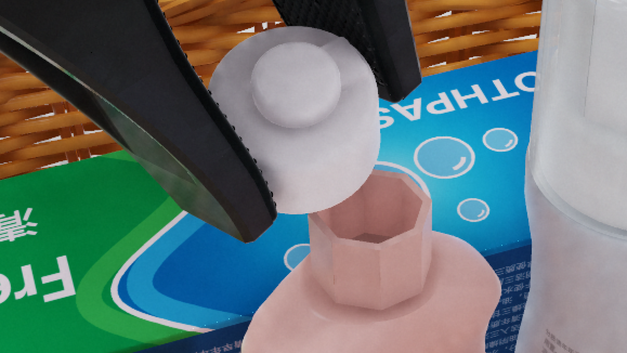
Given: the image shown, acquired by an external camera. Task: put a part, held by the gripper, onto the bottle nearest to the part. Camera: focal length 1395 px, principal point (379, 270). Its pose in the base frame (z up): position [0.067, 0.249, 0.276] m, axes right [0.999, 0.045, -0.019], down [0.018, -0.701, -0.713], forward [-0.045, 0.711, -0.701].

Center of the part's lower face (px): (299, 145)
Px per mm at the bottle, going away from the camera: 4.1

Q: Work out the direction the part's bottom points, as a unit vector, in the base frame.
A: [0.00, 0.34, -0.94]
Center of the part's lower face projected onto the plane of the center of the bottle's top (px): (303, 208)

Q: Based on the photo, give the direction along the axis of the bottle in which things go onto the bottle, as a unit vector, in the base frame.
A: [0.00, 0.00, -1.00]
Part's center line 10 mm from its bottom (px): (293, 110)
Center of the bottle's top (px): (369, 207)
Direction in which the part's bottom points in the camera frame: [0.03, 0.43, 0.90]

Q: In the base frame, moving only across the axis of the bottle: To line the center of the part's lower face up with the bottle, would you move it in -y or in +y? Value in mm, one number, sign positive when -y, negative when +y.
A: -0.5

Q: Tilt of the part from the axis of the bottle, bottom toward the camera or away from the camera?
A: Away

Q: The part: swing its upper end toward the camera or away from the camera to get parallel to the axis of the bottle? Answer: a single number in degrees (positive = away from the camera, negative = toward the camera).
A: 20

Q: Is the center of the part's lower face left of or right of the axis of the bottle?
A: Left

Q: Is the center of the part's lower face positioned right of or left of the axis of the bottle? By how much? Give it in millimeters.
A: 10.6 mm left
